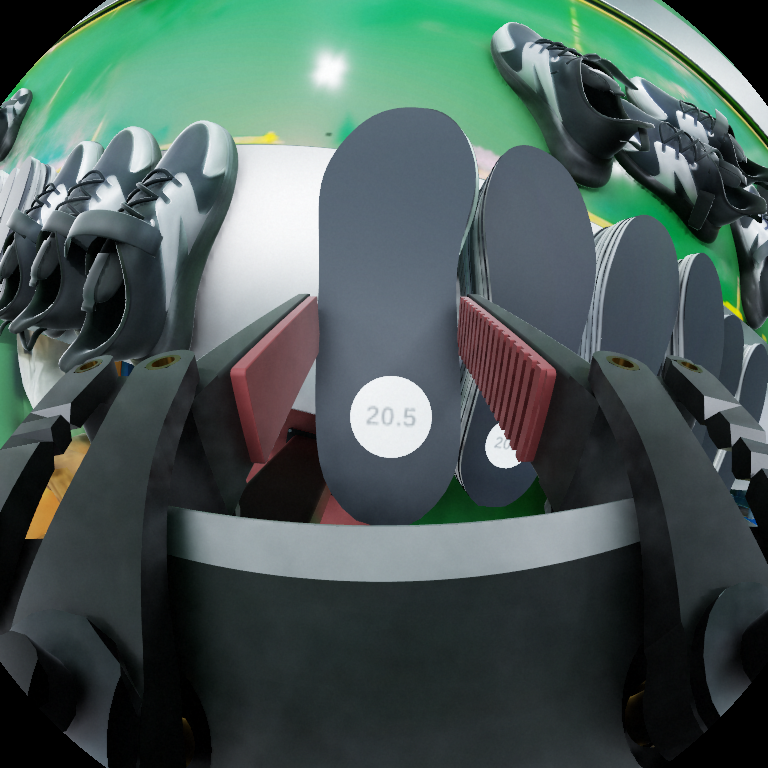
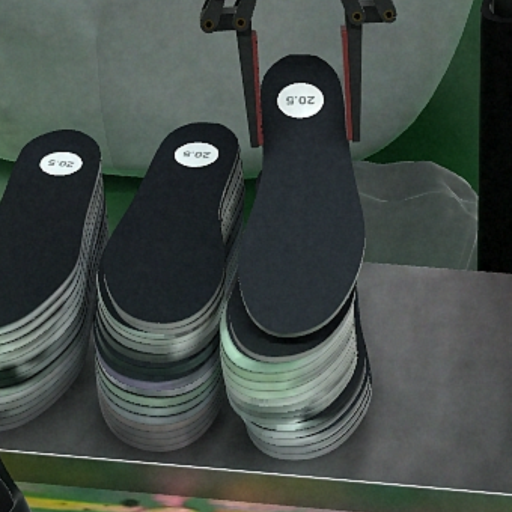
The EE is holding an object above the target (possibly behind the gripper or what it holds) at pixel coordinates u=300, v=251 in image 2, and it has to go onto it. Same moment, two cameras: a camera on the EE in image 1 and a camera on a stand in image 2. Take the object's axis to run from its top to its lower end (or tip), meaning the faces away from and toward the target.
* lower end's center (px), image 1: (387, 246)
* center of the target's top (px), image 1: (398, 257)
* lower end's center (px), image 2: (308, 193)
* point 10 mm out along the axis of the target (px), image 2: (300, 238)
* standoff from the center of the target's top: 40 mm
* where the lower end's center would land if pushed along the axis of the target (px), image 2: (310, 247)
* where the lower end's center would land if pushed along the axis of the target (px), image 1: (387, 266)
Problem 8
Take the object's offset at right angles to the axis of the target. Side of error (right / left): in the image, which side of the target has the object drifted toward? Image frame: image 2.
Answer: Right
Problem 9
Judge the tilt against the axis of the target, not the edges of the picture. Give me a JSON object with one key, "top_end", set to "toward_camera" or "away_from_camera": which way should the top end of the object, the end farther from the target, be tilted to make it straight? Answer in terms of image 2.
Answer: {"top_end": "away_from_camera"}
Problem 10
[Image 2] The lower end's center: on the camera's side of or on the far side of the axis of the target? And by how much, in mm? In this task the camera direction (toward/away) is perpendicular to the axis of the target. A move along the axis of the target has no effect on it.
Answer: 5 mm to the far side
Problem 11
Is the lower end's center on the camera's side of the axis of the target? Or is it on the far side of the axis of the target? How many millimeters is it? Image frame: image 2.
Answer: 5 mm to the far side
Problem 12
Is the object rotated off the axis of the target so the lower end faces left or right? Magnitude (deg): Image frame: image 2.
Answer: 0 deg
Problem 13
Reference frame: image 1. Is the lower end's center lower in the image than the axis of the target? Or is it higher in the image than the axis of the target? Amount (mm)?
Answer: 5 mm lower
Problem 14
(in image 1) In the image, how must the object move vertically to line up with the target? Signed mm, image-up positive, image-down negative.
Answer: +5 mm
